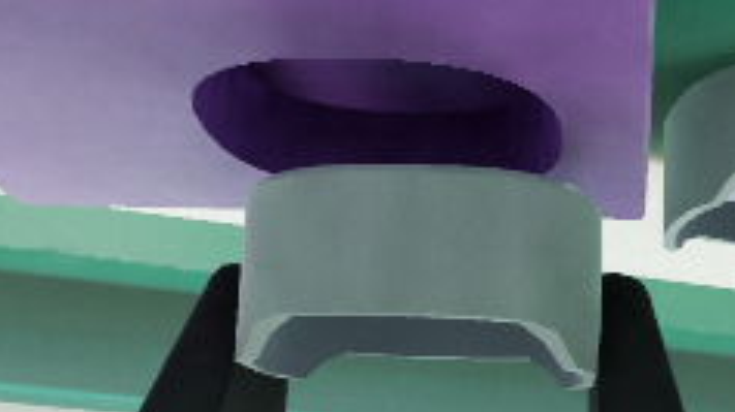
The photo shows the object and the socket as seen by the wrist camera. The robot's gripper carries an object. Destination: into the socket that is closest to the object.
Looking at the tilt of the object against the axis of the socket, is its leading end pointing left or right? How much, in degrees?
2 degrees left
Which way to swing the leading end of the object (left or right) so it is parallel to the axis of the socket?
right
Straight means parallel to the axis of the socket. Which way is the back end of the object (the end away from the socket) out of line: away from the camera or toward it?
Away from the camera
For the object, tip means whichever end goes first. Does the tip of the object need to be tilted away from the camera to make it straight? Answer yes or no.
yes
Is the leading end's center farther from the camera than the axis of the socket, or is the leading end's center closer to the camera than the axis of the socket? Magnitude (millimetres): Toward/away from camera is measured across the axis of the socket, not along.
1.8 mm farther
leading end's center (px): [426, 209]
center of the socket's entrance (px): [380, 135]
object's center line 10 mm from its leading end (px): [421, 346]
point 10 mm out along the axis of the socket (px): [370, 269]
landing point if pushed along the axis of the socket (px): [431, 146]
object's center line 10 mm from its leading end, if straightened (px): [417, 345]
